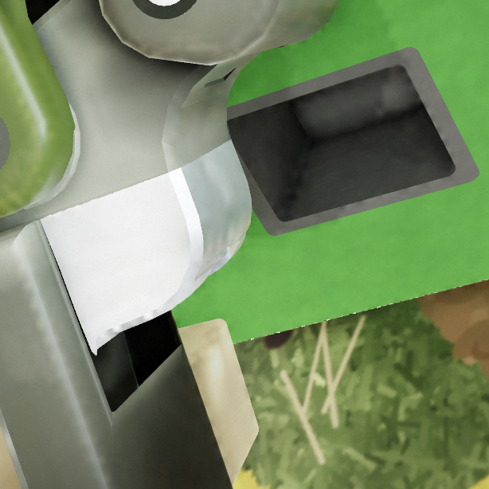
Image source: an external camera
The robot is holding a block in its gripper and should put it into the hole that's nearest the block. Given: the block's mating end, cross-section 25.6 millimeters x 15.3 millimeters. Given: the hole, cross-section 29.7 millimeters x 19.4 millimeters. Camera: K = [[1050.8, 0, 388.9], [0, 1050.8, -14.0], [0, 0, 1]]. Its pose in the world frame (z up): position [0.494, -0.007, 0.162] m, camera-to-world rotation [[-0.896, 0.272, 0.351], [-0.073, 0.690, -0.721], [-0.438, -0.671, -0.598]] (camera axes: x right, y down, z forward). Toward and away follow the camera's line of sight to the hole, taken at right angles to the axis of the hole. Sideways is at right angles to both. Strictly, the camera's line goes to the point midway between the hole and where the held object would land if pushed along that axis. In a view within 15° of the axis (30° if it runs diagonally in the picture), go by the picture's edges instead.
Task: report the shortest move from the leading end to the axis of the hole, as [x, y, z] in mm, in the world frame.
[-21.9, -3.5, 6.2]
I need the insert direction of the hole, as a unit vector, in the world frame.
[0.06, -0.95, -0.31]
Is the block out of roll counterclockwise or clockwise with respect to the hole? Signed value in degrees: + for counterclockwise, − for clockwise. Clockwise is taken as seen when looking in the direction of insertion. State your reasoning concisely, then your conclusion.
Across its leading end, its midline runs from (132, 337) to (166, 453)
Matched to the hole, that would run from (126, 339) to (172, 451)
So it's rolled about 6° clockwise
Final answer: -6
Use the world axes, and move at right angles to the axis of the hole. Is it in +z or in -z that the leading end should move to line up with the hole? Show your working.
Move right ≈ 11.0 mm, along [-0.72, 0.17, -0.67]
Move away from the camera ≈ -20.2 mm, along [0.69, 0.27, -0.67]
z: 11.0 × -0.67 + -20.2 × -0.67 = 6.2 mm
Final answer: +z
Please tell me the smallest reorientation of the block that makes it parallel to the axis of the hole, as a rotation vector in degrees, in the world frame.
[-19, 2, -11]
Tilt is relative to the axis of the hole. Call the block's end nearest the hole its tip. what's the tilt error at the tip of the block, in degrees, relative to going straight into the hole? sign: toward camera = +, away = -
-21°
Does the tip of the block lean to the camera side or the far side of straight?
It leans to the far side, by 21°.
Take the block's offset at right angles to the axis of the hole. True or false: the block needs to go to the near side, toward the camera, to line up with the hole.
True
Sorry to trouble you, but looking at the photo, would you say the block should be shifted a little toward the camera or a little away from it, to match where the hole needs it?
toward
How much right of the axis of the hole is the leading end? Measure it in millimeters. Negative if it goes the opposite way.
-11.0
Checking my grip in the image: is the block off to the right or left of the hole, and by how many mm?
Left, 11.0 mm
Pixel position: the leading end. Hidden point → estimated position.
(149, 395)
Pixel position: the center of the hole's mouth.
(338, 147)
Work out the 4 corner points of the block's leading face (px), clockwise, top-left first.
(39, 360), (227, 314), (261, 431), (73, 475)
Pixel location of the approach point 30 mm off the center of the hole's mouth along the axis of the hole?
(290, 289)
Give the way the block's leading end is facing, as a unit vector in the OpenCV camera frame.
[0.10, -0.07, 0.99]
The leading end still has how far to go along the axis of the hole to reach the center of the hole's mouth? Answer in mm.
34.6 mm
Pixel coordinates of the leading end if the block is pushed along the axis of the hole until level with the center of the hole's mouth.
(229, 220)
